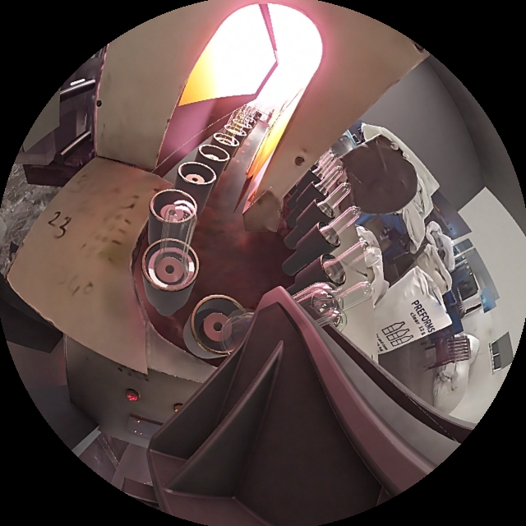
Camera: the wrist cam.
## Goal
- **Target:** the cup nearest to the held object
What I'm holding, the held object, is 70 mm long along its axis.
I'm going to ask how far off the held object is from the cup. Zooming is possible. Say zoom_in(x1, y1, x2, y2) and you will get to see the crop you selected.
zoom_in(120, 200, 360, 440)
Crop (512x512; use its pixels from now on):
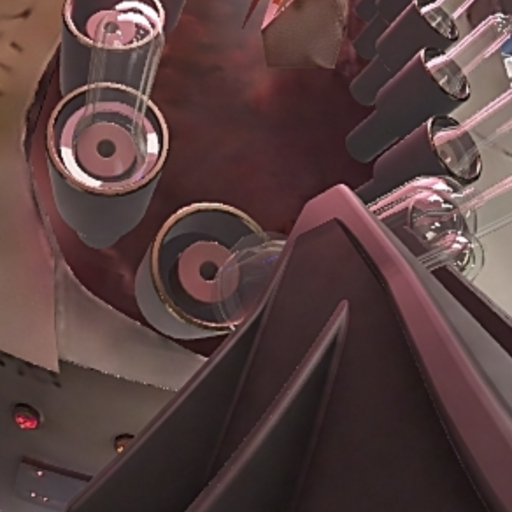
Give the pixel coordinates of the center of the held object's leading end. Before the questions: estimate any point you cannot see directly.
(252, 300)
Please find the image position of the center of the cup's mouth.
(218, 265)
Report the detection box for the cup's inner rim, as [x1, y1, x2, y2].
[159, 209, 272, 323]
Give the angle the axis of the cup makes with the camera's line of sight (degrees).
21°
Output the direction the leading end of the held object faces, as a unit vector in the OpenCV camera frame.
[-0.59, 0.51, 0.62]
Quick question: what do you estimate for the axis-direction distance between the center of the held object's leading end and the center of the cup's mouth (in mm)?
4 mm
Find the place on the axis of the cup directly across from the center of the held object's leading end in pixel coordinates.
(222, 262)
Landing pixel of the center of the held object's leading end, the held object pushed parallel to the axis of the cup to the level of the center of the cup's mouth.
(246, 302)
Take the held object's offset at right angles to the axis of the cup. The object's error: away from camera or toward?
Away from the camera.
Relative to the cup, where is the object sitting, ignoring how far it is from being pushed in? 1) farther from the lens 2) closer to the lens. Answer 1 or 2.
1
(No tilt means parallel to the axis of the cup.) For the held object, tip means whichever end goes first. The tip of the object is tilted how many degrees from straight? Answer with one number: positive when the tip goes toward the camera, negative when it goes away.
+9°
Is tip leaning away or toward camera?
toward
